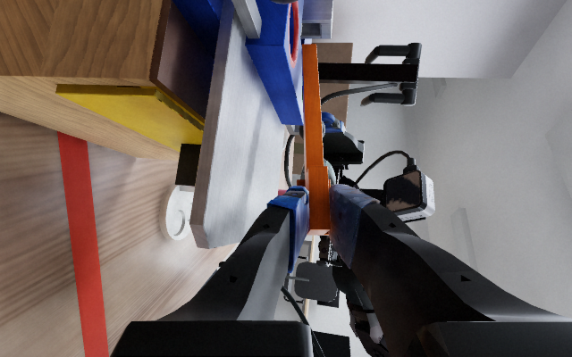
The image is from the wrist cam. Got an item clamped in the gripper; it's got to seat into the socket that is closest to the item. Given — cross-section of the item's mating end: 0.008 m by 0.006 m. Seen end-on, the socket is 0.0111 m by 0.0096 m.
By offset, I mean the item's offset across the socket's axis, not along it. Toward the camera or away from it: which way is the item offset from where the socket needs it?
Toward
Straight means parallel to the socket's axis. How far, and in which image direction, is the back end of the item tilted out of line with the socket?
6.2° to the right
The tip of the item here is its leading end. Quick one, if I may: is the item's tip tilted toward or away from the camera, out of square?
Away
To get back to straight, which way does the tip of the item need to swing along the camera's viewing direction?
Toward the camera
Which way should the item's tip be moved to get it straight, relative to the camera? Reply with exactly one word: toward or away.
toward
